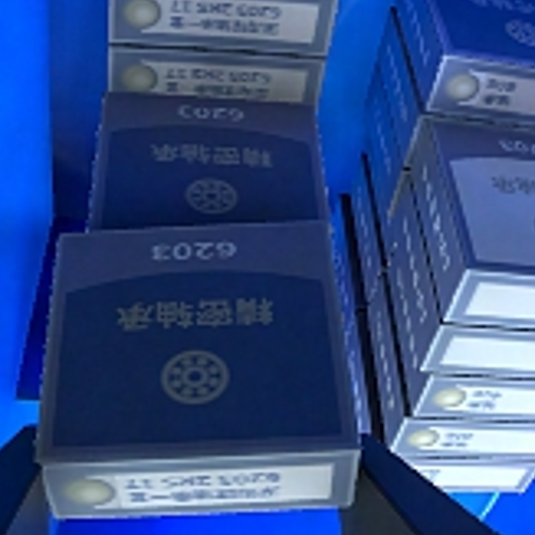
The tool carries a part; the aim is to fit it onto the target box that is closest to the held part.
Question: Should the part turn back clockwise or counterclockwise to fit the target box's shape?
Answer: clockwise

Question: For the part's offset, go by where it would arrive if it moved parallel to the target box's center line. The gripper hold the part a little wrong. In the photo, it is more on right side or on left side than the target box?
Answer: Left side

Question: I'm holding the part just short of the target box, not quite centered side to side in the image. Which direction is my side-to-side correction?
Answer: Rightward.

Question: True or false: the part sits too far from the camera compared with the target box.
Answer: True

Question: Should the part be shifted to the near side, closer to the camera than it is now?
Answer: Yes

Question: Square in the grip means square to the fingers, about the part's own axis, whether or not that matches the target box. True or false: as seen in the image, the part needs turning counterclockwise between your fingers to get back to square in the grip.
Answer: False

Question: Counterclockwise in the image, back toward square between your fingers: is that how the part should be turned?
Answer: No
